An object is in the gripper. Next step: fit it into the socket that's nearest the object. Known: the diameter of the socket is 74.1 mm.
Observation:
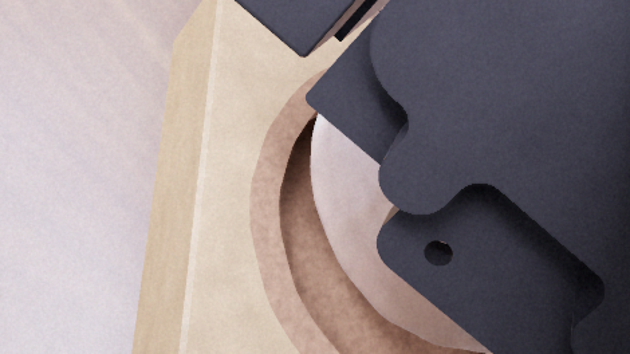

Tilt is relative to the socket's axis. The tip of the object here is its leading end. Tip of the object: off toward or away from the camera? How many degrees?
Away, 5°

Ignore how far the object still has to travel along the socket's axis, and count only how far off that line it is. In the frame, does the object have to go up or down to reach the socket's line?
It has to go down in the frame.
